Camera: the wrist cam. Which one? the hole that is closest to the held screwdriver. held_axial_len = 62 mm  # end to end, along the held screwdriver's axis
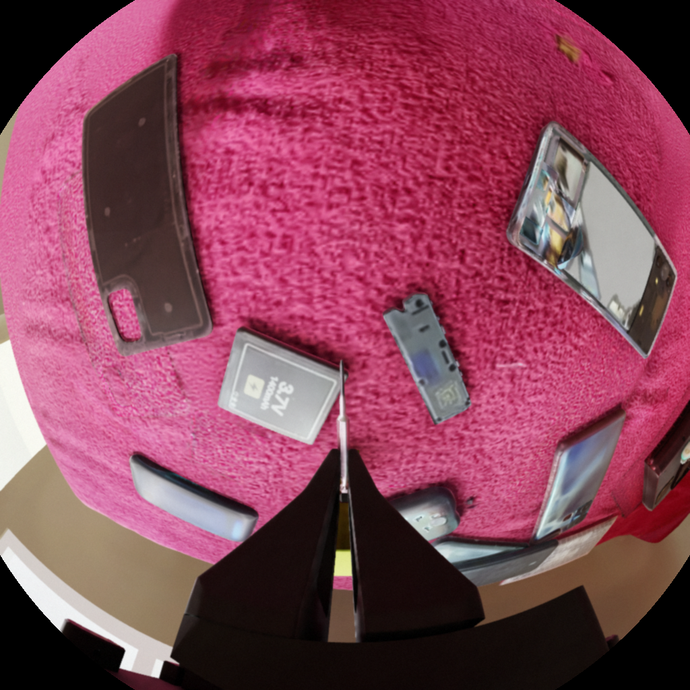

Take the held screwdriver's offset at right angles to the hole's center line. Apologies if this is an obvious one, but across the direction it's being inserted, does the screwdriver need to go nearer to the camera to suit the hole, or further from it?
further
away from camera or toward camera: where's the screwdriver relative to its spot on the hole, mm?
toward camera, 2.6 mm
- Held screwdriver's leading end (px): (344, 490)
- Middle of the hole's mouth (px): (344, 497)
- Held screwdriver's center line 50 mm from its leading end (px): (341, 393)
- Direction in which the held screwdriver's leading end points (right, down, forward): [0.02, 0.93, 0.36]
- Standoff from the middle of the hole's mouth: 8.6 mm
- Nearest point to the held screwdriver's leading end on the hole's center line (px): (344, 486)
